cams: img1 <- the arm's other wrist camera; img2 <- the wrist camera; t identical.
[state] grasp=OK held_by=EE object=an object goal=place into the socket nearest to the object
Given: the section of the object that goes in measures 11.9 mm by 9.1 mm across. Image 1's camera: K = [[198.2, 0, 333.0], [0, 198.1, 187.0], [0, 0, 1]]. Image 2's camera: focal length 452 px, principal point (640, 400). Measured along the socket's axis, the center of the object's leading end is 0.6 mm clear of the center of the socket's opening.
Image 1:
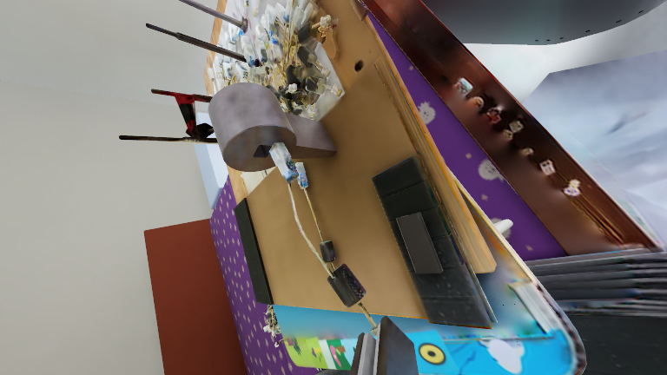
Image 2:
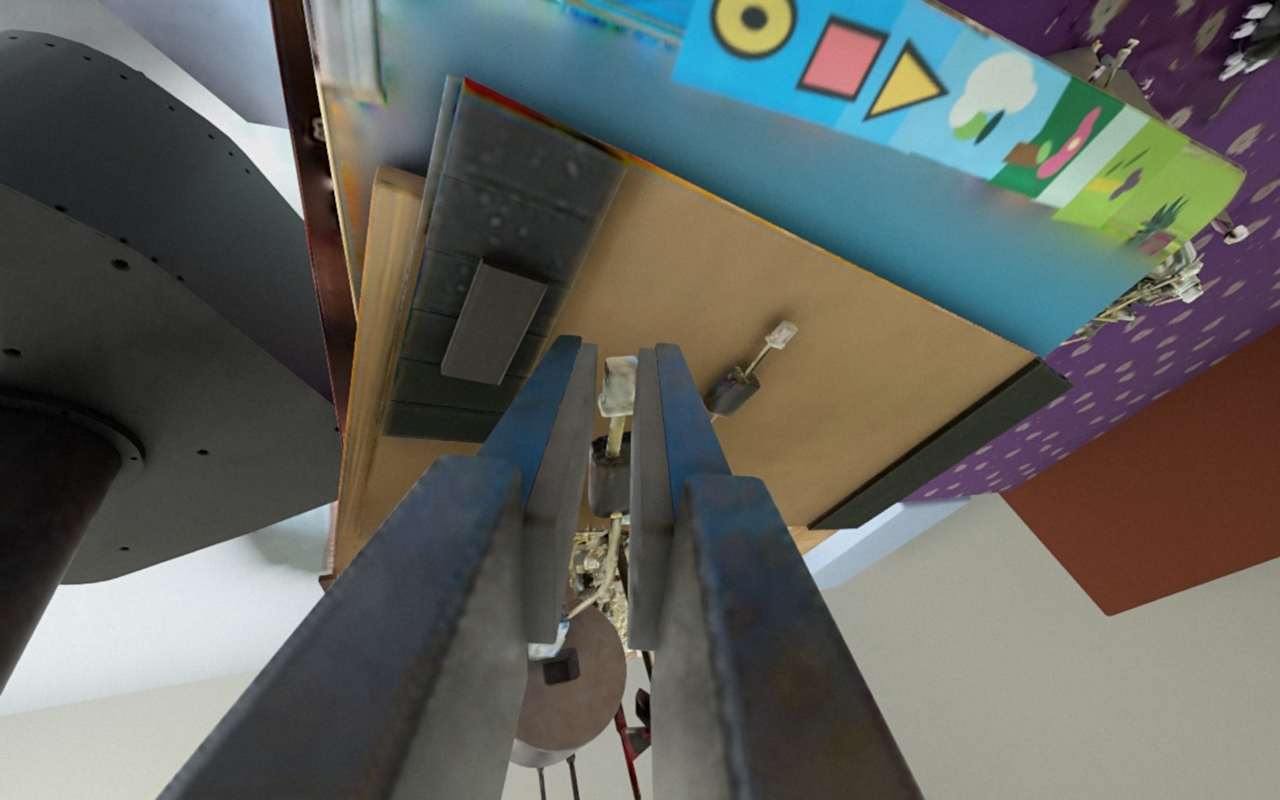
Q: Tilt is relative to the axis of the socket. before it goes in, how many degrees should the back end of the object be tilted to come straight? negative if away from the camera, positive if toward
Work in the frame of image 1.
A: +2°

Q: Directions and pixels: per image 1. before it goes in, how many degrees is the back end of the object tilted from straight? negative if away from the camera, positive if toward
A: -2°

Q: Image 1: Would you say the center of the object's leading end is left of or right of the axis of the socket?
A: right

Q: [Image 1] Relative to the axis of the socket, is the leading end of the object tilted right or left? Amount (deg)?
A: left, 6°

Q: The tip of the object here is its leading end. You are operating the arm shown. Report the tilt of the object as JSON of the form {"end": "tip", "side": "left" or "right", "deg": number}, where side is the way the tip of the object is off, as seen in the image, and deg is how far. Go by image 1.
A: {"end": "tip", "side": "left", "deg": 6}

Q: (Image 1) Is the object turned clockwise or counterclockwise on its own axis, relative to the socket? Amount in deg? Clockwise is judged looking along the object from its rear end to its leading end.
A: counterclockwise, 1°

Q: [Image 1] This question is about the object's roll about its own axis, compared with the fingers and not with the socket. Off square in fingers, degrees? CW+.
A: -18°

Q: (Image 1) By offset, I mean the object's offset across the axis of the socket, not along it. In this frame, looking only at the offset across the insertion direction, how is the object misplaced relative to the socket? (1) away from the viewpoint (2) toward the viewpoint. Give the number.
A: 2

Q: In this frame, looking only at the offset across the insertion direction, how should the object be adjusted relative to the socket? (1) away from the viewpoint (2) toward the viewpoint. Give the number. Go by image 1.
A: 1

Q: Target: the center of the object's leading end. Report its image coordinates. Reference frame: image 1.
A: (275, 147)

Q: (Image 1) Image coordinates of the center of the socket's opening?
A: (262, 151)

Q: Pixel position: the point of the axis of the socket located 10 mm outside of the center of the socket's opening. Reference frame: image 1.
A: (267, 162)

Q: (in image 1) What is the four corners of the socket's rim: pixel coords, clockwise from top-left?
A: (258, 144), (273, 145), (266, 157), (252, 157)

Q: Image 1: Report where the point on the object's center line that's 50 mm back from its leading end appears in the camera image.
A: (307, 202)

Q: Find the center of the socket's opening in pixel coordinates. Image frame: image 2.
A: (561, 665)

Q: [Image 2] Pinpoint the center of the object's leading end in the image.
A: (542, 647)

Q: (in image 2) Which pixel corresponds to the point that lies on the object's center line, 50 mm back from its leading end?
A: (563, 584)

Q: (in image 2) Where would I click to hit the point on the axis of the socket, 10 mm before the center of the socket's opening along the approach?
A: (566, 658)

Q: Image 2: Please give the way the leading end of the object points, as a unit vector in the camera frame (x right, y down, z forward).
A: [-0.27, 0.74, 0.61]

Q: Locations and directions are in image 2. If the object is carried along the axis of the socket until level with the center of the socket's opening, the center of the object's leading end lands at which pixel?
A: (542, 647)

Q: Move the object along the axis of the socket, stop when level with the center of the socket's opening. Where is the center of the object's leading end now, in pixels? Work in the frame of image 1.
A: (275, 146)

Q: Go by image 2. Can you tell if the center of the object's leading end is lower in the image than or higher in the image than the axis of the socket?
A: higher

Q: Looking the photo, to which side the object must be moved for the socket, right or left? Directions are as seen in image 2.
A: Right
